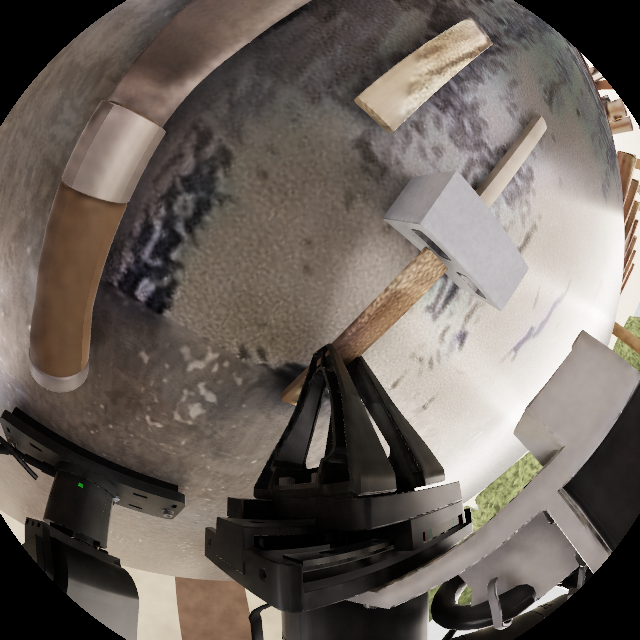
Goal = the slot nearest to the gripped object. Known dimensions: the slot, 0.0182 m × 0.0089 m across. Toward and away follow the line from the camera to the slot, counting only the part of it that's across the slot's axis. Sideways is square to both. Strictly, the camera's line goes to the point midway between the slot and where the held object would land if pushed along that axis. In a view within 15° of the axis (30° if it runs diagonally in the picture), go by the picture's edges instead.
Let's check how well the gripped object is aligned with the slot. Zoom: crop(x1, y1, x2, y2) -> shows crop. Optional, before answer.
crop(340, 210, 500, 370)
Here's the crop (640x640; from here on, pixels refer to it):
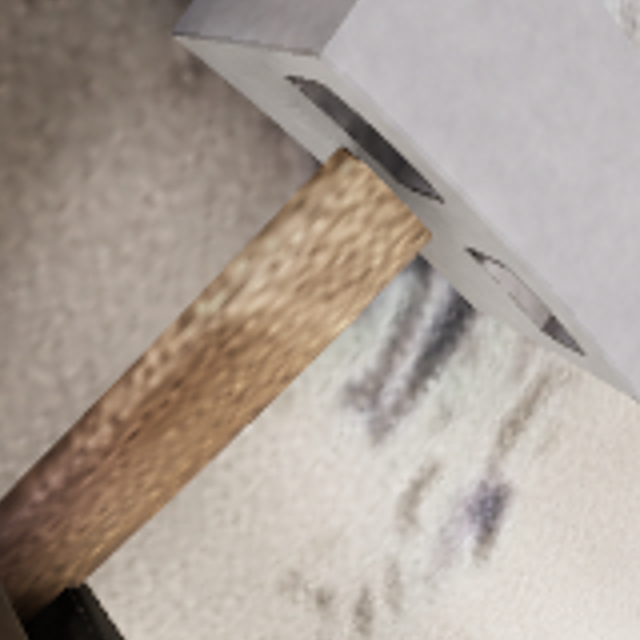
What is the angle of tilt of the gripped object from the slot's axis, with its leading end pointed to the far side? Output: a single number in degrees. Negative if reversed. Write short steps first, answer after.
If it were straight, the gripped object would be seen about 79° from end-on
It's seen about 89° from end-on
Its tail end leans 89 - 79 = 10° to the far side, so its leading end points to the near side
So: -10
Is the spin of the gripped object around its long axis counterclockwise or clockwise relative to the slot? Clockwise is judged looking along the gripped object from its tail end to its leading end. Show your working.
Across its leading end, its midline runs from (352,152) to (425,228)
Matched to the slot, that would run from (347,147) to (430,232)
So it's rolled about 9° clockwise
So: Clockwise
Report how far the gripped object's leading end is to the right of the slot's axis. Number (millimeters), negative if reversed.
5.0
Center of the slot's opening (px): (369,139)
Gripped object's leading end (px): (390,191)
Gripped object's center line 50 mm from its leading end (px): (92,495)
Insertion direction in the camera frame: [0.56, -0.78, -0.28]
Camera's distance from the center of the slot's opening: 11.2 cm
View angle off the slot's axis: 78°
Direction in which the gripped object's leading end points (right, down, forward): [0.60, -0.67, -0.45]
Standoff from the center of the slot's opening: 2.3 mm
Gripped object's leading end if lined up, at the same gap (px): (357,156)
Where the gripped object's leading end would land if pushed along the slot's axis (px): (402,175)
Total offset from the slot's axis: 6.8 mm
